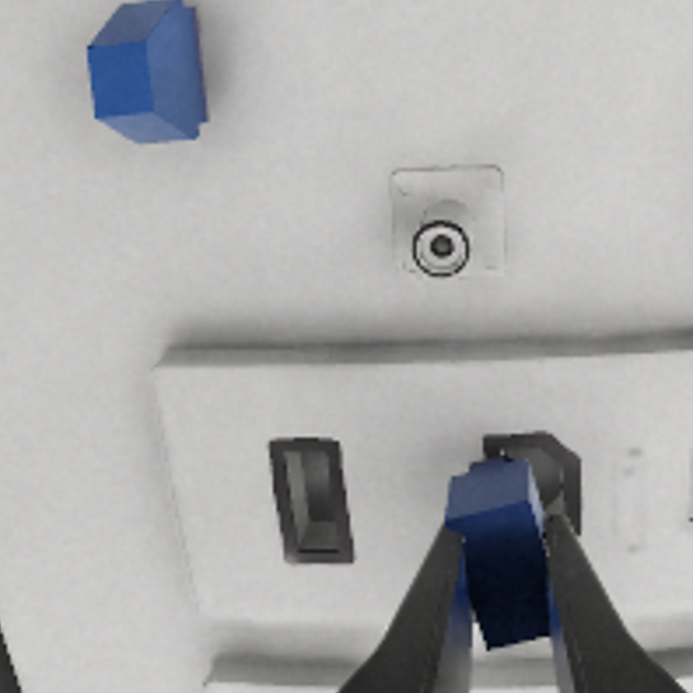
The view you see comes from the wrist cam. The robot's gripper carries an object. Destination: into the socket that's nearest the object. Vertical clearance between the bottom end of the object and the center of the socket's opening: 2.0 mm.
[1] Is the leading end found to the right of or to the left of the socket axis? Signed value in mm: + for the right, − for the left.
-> -4.3
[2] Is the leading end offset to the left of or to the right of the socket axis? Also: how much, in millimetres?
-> left, 4.3 mm
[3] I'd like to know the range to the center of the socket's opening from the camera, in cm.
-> 16.3 cm
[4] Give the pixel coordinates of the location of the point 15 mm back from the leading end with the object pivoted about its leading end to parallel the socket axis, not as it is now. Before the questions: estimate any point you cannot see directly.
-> [506, 552]
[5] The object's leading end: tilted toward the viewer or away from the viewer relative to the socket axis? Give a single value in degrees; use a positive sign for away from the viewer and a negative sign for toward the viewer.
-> 7
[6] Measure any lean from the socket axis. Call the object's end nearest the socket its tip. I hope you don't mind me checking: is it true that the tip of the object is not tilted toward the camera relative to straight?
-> Yes
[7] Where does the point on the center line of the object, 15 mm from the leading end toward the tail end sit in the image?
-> [507, 542]
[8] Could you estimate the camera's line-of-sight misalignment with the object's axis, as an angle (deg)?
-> 22°
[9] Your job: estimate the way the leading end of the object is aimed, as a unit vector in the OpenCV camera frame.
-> [-0.01, -0.05, 1.00]
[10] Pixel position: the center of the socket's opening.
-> [533, 498]
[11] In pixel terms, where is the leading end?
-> [507, 503]
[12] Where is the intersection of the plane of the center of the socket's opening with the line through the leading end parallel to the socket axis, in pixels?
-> [507, 498]
